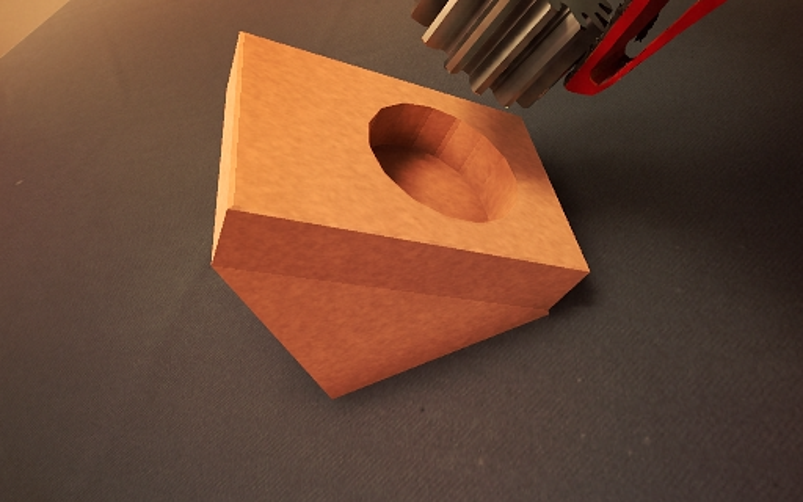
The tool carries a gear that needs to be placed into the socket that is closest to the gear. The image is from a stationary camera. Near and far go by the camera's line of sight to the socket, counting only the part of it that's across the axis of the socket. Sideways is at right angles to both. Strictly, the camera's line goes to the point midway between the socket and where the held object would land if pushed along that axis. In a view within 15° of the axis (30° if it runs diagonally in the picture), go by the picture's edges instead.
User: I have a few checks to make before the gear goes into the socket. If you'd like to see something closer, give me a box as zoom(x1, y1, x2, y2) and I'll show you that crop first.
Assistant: zoom(250, 0, 590, 340)
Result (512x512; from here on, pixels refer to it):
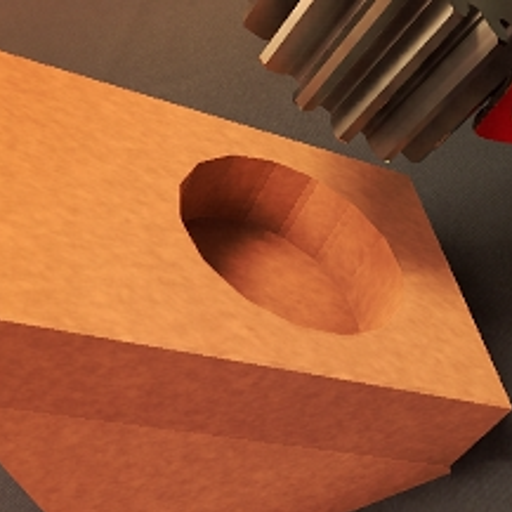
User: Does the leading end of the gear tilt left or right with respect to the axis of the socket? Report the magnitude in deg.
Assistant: 10° left
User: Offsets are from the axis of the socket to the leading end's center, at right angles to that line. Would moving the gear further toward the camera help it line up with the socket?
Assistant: Yes
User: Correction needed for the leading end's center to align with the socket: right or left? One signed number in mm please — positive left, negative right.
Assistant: -8
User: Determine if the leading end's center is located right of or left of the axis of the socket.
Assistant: Left
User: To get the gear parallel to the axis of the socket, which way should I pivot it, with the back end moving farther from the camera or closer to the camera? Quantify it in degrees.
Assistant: 3° farther
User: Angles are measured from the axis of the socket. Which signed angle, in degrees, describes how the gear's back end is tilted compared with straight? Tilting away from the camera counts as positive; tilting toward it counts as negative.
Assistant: -3°
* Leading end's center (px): (343, 66)
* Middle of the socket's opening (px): (295, 238)
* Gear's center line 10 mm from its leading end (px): (382, 20)
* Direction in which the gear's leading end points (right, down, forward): [-0.53, 0.48, 0.71]
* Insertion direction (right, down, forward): [-0.40, 0.61, 0.68]
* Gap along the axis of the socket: 22 mm
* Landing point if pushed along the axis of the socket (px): (286, 166)
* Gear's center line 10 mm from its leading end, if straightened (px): (374, 13)
